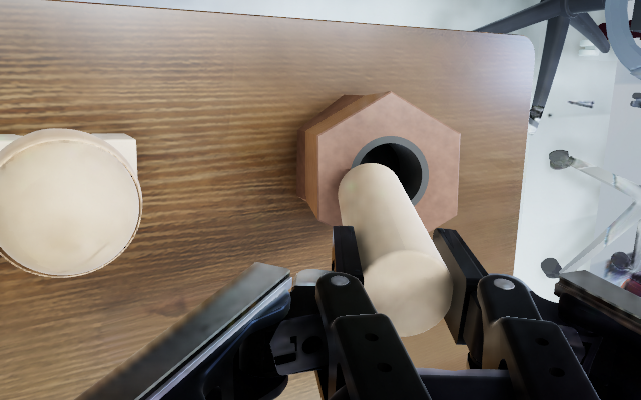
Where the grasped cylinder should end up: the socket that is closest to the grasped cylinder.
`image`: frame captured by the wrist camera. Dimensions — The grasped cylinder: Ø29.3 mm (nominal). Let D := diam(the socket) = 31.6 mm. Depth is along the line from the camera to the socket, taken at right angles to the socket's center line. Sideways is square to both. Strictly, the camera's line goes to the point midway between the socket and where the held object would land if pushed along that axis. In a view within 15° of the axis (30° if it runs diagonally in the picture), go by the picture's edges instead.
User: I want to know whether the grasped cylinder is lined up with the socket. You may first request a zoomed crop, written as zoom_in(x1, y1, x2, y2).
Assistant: zoom_in(260, 50, 530, 320)
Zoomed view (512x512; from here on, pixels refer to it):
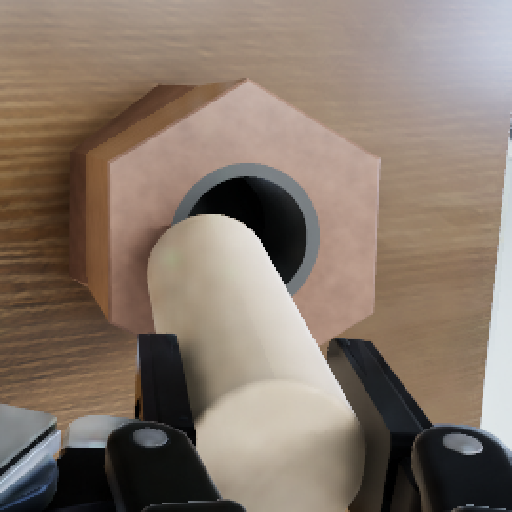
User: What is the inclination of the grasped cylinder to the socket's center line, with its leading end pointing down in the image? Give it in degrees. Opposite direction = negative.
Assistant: -12
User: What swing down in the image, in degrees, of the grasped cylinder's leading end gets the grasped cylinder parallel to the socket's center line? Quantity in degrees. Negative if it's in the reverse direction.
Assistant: 12
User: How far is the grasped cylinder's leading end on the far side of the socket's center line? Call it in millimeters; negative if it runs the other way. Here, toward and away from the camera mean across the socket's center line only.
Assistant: -5.7
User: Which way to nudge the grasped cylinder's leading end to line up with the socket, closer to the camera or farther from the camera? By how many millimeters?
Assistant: Farther, 5.7 mm
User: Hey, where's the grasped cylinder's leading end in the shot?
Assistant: (207, 270)
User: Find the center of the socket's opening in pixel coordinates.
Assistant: (245, 240)
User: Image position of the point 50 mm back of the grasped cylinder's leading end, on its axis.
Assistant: (236, 357)
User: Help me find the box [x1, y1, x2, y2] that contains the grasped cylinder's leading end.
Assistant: [147, 213, 267, 325]
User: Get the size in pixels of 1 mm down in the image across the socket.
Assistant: 4.0
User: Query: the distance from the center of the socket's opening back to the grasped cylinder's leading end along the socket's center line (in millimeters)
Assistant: 4.3 mm
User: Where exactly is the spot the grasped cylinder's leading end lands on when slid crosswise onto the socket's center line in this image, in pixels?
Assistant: (250, 242)
